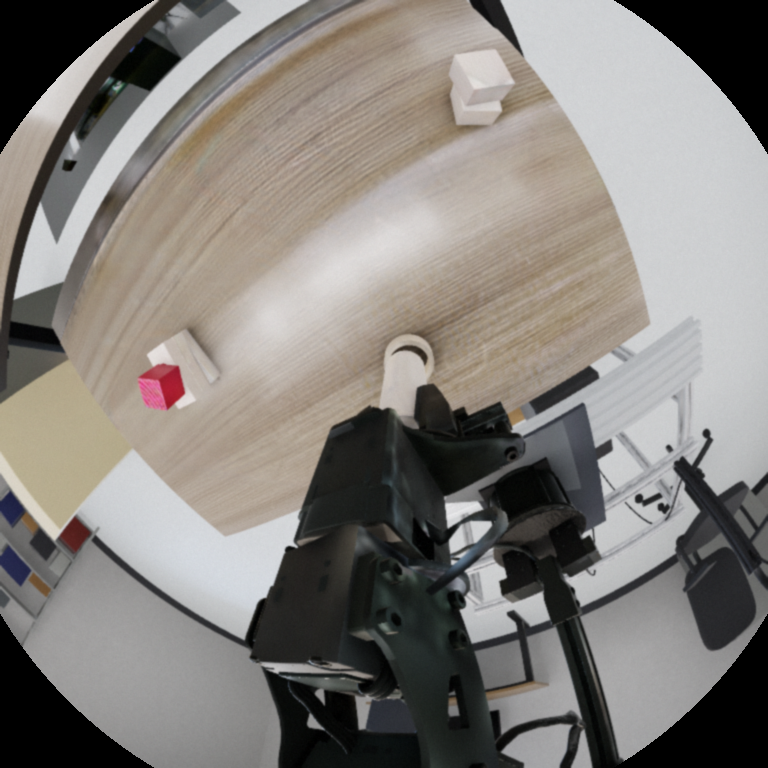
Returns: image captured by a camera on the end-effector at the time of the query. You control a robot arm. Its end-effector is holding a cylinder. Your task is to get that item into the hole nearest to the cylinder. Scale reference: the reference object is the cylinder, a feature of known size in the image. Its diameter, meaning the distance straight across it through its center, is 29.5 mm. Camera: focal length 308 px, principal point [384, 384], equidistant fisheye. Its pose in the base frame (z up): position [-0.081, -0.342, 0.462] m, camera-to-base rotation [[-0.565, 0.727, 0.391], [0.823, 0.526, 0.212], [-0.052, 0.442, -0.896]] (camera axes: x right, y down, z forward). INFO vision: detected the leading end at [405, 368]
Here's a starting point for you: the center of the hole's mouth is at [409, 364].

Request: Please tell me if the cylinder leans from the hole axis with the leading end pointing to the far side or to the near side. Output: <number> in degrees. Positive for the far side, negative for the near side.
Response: 1

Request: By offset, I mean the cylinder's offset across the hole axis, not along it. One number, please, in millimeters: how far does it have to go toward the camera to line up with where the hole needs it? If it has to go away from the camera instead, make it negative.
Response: -2.5 mm

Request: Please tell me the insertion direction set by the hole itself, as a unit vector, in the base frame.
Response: [0.00, 0.00, -1.00]

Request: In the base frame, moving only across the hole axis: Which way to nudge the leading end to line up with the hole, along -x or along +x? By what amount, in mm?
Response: -x, 0.1 mm

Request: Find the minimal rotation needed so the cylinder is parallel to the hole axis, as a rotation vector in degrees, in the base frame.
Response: [-1, 0, 0]
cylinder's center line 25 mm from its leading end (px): [404, 382]
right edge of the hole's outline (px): [429, 363]
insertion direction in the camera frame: [0.05, -0.44, 0.90]
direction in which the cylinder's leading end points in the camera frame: [0.07, -0.43, 0.90]
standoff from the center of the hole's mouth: 14.6 mm
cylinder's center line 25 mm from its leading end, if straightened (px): [405, 383]
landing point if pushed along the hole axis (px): [404, 361]
